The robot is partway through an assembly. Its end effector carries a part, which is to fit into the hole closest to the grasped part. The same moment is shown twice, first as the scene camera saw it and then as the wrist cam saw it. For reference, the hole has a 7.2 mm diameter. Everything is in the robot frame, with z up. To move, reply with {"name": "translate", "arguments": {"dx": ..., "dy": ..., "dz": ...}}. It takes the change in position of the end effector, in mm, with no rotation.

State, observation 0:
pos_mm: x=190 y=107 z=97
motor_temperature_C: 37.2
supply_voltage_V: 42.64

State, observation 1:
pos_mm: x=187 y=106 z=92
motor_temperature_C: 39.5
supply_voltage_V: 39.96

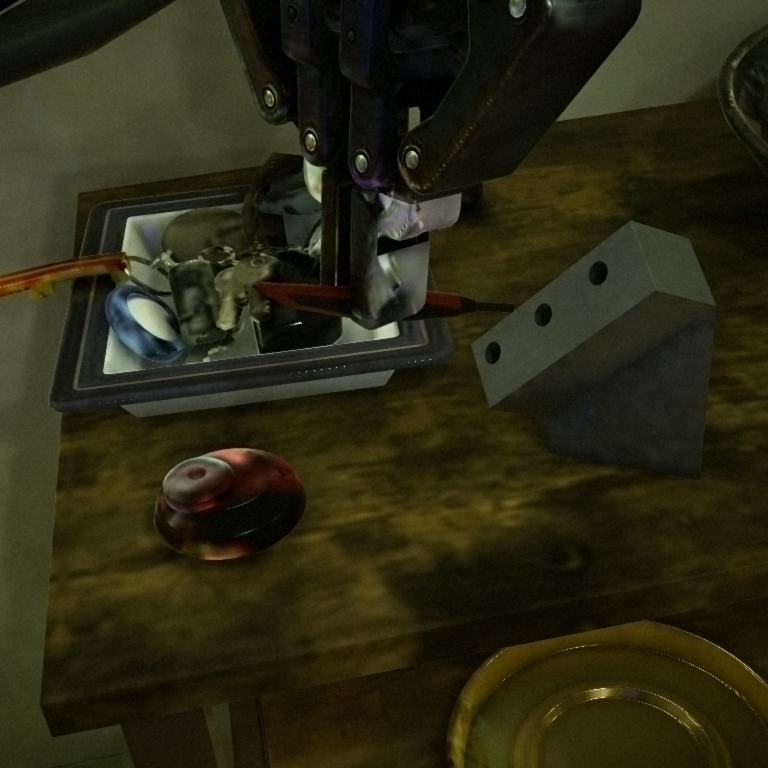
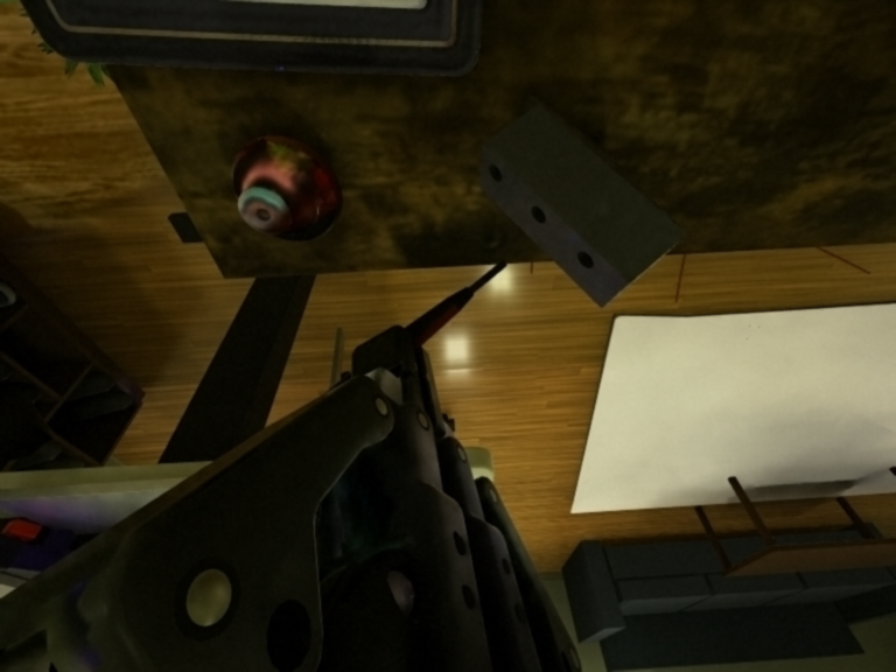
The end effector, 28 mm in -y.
{"name": "translate", "arguments": {"dx": 0, "dy": -28, "dz": 0}}
